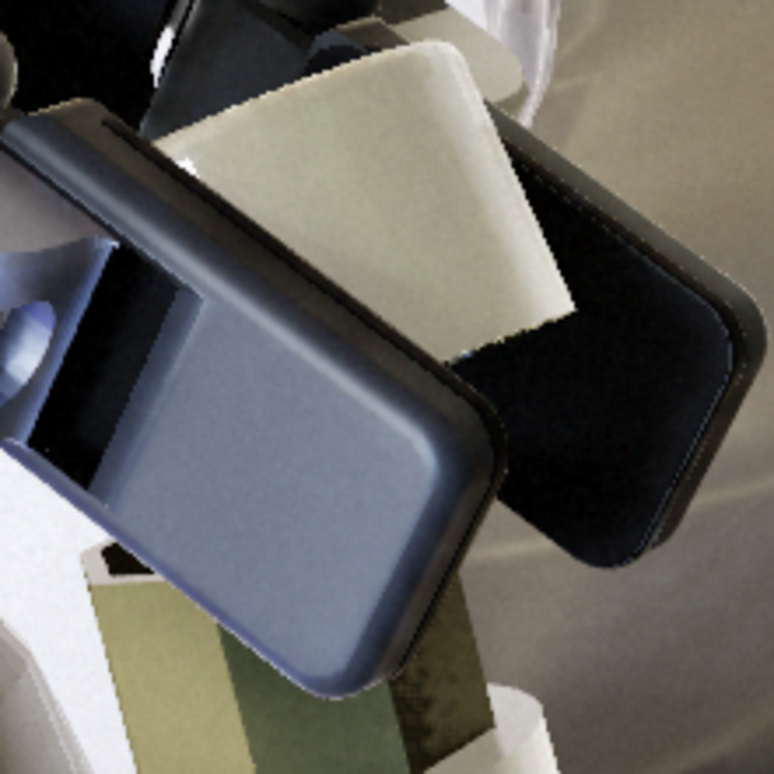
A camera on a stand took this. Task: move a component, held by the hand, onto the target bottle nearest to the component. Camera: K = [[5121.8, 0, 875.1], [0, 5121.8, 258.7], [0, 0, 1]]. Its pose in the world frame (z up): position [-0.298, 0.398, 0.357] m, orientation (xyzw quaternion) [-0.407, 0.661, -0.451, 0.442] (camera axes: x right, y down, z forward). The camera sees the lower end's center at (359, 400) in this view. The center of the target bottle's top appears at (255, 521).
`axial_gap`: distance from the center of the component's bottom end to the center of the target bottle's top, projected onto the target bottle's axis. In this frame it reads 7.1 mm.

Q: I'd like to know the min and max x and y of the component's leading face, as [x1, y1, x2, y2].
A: [142, 309, 575, 491]
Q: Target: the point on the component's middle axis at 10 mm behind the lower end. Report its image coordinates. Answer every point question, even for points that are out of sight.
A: (300, 259)
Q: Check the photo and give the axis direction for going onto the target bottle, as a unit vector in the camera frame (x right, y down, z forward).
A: [0.22, 0.95, 0.20]
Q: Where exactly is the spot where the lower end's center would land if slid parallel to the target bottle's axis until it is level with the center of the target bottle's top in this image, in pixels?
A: (385, 502)
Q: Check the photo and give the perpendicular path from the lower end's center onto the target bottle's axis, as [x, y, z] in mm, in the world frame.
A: [4.9, 8.1, 0.0]
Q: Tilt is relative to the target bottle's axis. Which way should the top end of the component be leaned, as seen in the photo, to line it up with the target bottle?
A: Right
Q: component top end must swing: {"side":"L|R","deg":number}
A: {"side":"R","deg":8.6}
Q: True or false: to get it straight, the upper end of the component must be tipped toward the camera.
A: True
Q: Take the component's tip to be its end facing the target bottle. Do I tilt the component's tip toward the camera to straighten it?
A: No.
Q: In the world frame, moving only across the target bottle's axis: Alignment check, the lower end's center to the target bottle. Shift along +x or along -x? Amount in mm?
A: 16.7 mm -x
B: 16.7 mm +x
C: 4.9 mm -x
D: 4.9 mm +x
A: D
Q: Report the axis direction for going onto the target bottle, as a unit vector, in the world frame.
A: [0.00, 0.00, -1.00]
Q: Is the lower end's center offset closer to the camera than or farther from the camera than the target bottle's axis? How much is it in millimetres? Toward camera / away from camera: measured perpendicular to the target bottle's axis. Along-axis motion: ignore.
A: 3.9 mm closer
